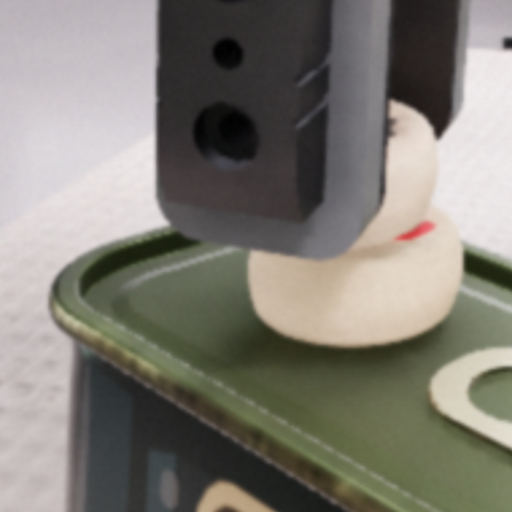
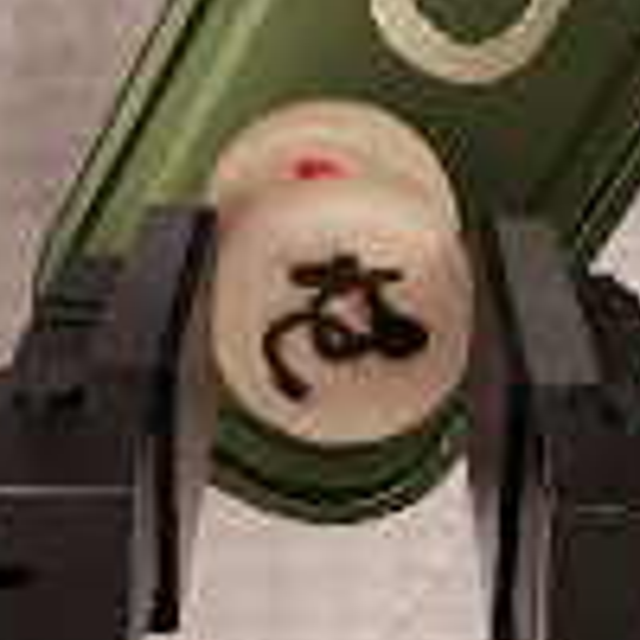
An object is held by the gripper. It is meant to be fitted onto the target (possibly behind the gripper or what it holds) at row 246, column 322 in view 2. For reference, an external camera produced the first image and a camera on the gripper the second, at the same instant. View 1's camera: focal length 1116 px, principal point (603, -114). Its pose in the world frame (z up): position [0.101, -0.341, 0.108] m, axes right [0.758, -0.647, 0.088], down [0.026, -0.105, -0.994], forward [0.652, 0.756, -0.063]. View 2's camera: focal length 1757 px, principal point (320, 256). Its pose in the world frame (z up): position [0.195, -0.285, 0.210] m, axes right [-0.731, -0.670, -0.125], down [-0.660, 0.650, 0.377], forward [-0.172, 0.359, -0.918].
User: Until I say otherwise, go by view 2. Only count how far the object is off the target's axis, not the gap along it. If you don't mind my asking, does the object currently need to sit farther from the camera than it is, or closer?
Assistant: closer
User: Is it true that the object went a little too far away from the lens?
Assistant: Yes
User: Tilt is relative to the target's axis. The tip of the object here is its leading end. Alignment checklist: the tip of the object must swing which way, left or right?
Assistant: right
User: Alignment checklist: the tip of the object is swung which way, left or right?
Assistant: left
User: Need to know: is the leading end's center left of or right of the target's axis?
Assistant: right
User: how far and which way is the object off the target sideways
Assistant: 3 mm right
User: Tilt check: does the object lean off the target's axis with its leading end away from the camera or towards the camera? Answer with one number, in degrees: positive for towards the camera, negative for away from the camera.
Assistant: -2.8
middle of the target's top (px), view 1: (361, 221)
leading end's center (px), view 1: (328, 207)
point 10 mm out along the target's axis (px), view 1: (367, 138)
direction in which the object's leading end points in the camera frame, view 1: [-0.09, 0.98, 0.17]
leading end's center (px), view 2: (343, 288)
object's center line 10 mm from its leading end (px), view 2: (342, 331)
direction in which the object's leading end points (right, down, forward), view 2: [0.02, -0.36, 0.93]
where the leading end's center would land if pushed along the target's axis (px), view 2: (345, 280)
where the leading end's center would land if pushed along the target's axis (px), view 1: (327, 224)
